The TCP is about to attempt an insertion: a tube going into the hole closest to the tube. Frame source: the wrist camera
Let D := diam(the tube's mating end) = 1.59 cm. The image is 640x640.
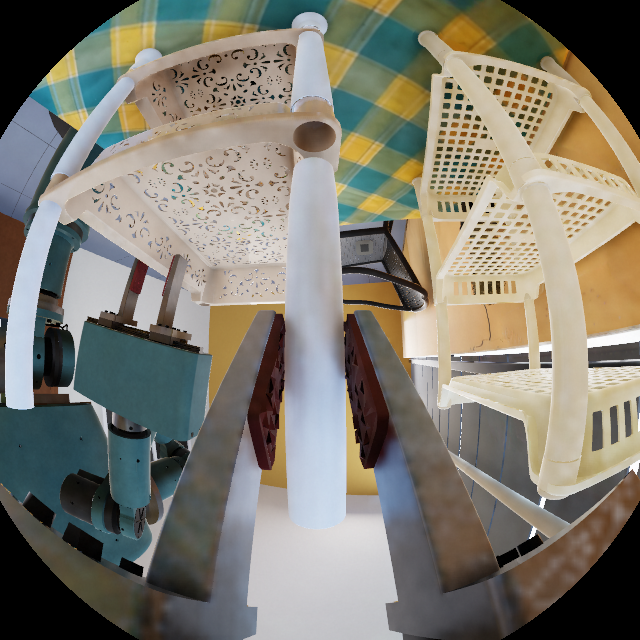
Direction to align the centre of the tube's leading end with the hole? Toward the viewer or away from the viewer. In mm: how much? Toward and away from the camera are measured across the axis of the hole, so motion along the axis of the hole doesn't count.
toward, 8.8 mm
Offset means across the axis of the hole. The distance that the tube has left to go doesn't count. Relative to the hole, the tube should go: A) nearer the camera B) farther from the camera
A
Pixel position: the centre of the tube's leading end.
(313, 170)
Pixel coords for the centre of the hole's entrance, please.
(314, 137)
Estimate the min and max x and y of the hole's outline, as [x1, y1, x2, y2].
[292, 121, 335, 152]
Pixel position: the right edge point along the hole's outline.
(336, 137)
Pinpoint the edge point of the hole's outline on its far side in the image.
(314, 152)
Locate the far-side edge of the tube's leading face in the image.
(313, 182)
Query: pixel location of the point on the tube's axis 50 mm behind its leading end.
(313, 294)
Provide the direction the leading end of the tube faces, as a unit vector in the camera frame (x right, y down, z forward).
[-0.01, -0.98, 0.18]
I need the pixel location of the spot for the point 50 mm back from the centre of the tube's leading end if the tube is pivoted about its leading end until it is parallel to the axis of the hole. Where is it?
(315, 294)
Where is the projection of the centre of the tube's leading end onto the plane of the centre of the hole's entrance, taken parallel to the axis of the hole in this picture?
(313, 153)
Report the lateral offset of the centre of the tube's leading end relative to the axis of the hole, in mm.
8.8 mm
